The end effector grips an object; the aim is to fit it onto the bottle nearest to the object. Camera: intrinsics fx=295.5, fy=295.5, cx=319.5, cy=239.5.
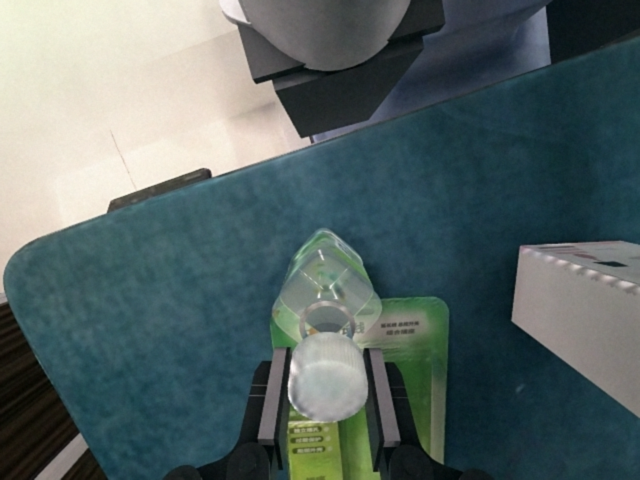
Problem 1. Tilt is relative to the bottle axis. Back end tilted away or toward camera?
away
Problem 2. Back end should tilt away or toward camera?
toward
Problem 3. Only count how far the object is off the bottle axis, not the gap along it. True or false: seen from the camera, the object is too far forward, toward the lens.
True
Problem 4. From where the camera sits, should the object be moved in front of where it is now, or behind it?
behind
